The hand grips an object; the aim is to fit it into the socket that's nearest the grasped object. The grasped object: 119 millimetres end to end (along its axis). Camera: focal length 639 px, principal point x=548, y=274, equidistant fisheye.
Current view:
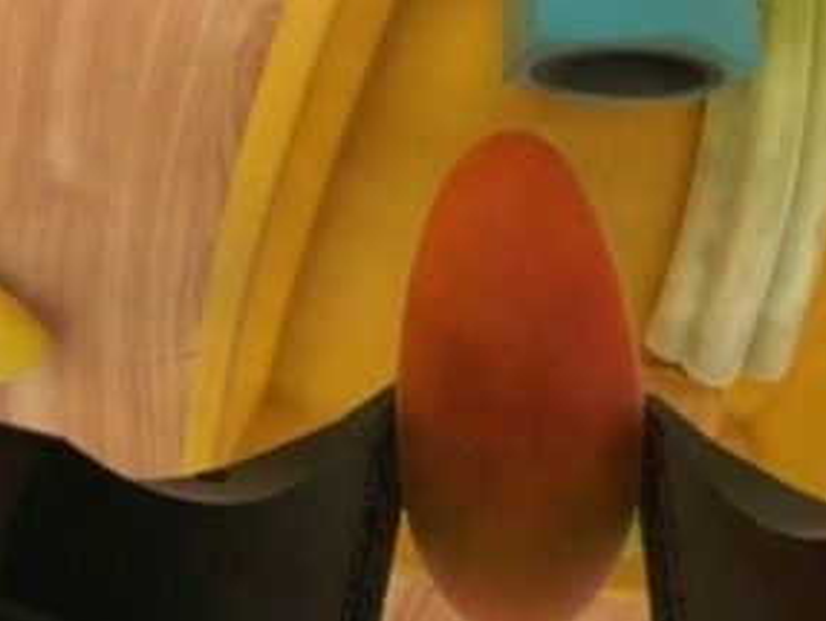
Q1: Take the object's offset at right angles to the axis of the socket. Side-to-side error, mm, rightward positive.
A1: -25.3 mm
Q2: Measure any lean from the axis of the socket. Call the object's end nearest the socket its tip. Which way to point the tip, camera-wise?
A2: Away from the camera.
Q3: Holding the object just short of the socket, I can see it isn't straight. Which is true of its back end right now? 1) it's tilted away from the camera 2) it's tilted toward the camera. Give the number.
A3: 1
